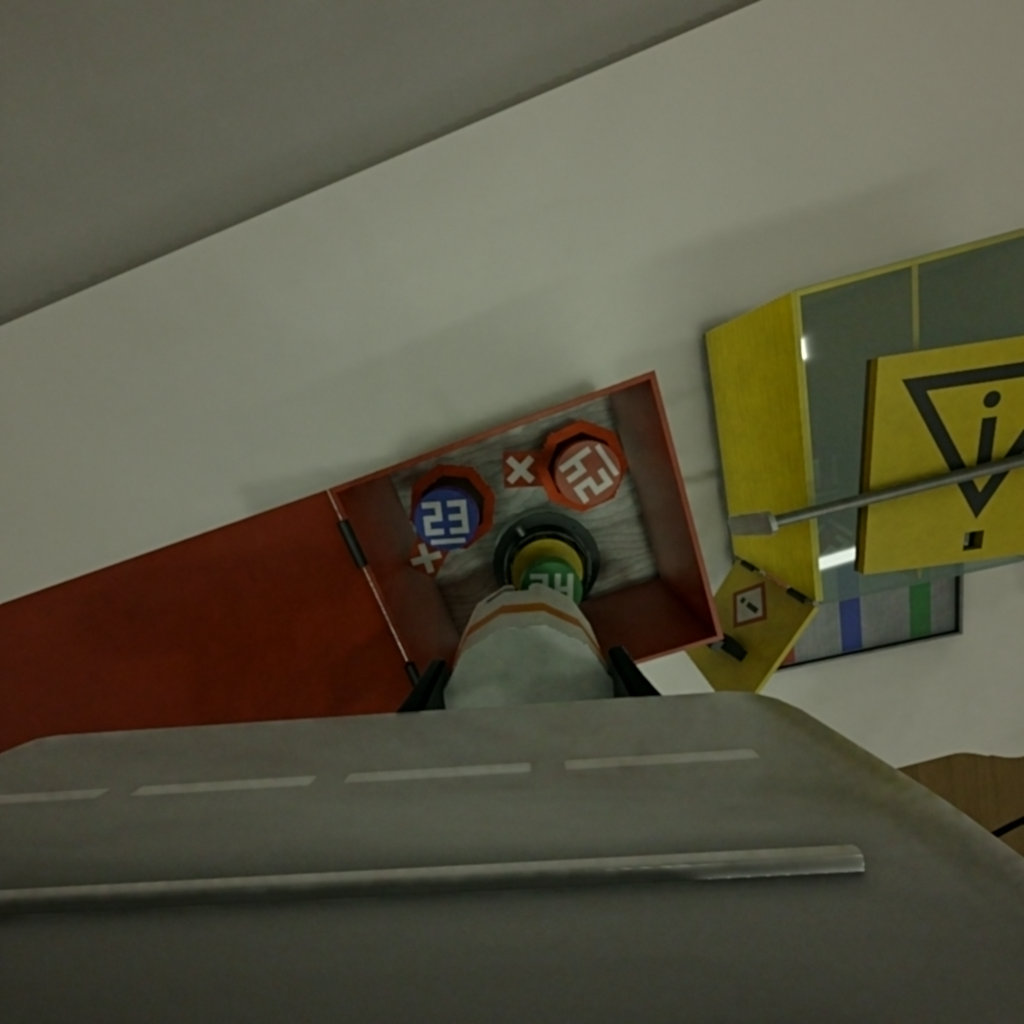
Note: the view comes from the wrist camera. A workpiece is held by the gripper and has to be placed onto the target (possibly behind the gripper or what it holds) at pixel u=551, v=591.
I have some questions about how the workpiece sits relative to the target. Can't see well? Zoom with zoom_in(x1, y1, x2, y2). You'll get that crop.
zoom_in(370, 530, 600, 760)
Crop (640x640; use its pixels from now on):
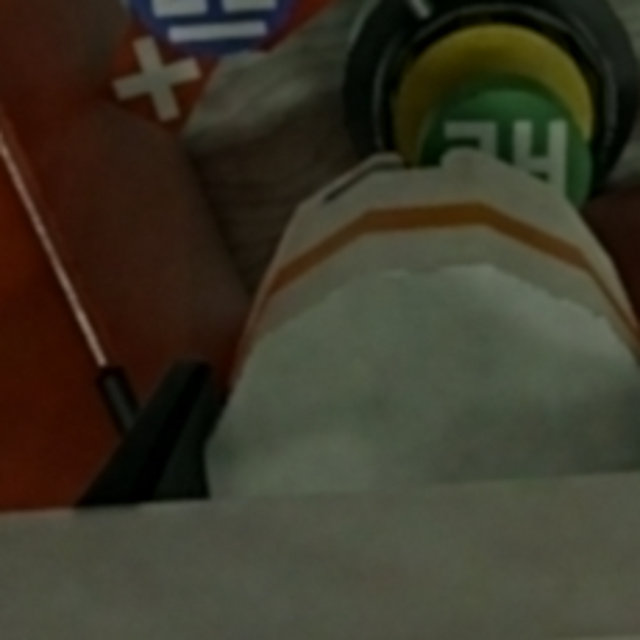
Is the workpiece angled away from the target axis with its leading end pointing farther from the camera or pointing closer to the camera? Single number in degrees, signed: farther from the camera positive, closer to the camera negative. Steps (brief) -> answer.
If it were straight, the workpiece would be seen about 32° from end-on
It's seen about 27° from end-on
Its back end leans 32 - 27 = 5° closer to the camera, so its leading end points farther from the camera
Answer: +5
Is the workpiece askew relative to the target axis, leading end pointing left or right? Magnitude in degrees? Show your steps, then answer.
Leading end at (438, 319)
30 mm back along its center line: (441, 415)
If it were straight, that would be at (444, 432)
The difference has a component of 1.1 px left
At about 6.7 px/mm, that's 1.1 / 6.7 = 0.2 mm
Its back end leans asin(0.2 / 30) = 0° that way
Answer: 0 degrees
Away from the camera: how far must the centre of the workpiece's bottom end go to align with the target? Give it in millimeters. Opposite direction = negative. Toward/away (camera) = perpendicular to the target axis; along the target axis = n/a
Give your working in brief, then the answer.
Leading end at (438, 319), target at (504, 171)
Gap along the axis ≈ 19.0 mm
Pushed straight on, it lands at (435, 264)
Its miss has a component of 83.9 px farther from the camera
Scale that way ≈ 4.76 px/mm
Offset = 83.9 / 4.76 = 17.6 mm
Answer: -17.6
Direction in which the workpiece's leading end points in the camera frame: [0.03, -0.13, 0.99]
